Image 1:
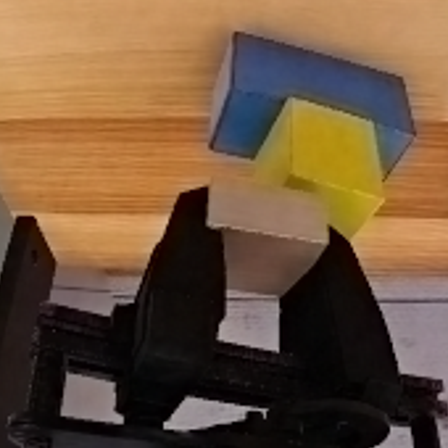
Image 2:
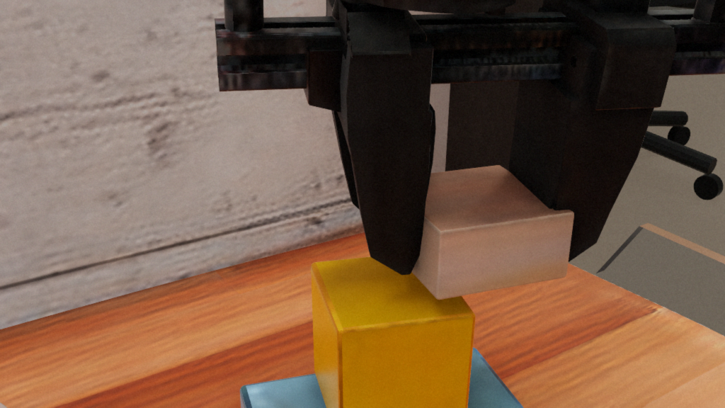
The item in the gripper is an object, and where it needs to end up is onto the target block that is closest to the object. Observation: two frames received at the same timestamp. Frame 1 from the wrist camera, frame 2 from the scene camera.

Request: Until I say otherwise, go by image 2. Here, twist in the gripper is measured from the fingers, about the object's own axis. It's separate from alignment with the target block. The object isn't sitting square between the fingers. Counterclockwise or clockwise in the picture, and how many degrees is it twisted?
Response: Counterclockwise, 9°
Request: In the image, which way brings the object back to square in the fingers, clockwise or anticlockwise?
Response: clockwise
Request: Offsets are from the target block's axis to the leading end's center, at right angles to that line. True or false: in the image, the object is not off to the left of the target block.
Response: True
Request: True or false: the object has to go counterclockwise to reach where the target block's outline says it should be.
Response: False.
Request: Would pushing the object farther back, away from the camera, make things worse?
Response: Yes
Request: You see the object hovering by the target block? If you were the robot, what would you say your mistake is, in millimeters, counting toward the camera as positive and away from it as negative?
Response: -6.2 mm
